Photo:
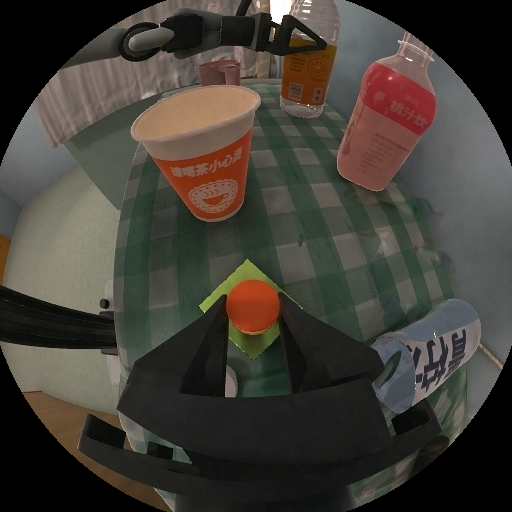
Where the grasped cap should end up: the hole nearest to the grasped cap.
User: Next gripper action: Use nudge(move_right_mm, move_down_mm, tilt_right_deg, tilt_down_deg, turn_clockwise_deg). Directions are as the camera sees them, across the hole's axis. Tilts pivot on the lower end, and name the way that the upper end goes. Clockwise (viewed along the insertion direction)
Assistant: nudge(0.2, -0.4, 0, 6, 0)
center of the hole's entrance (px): (253, 310)
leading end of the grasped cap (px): (253, 310)
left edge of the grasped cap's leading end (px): (228, 309)
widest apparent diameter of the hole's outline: 49 px
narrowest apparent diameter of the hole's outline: 48 px
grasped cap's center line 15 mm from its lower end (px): (252, 305)
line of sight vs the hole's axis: 5 degrees
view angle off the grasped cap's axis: 11 degrees
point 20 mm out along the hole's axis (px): (253, 307)
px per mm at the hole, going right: 1.4
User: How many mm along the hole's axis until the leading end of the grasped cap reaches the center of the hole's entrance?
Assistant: Unclear when looking along the axis: roughly 0 to 14 mm. A side view would settle it.
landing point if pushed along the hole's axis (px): (253, 311)
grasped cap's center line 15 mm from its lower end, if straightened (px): (253, 307)
